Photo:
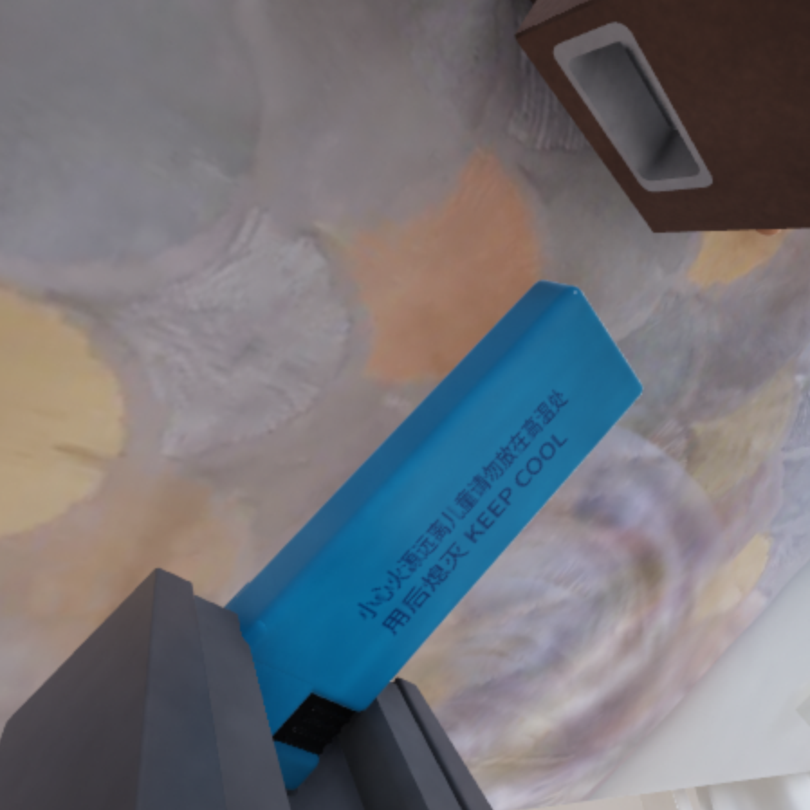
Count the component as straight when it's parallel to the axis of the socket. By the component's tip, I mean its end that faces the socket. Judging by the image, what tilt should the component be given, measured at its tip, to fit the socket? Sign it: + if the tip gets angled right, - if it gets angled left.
-13°
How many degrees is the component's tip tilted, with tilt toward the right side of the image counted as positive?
13°
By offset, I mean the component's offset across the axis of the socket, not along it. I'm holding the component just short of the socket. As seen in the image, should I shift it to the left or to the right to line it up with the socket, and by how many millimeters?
To the left, 11 mm
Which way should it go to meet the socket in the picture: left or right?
Left
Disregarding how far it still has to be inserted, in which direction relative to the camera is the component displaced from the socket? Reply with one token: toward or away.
away
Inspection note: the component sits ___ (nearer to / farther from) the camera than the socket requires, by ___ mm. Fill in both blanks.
Farther from, 5 mm
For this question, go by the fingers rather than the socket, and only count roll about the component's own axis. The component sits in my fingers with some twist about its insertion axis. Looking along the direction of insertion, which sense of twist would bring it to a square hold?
Clockwise
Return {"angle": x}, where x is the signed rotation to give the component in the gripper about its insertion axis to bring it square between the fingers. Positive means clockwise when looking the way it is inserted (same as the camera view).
{"angle": 2}
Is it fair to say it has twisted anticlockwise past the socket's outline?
Yes
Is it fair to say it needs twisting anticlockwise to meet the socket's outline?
No
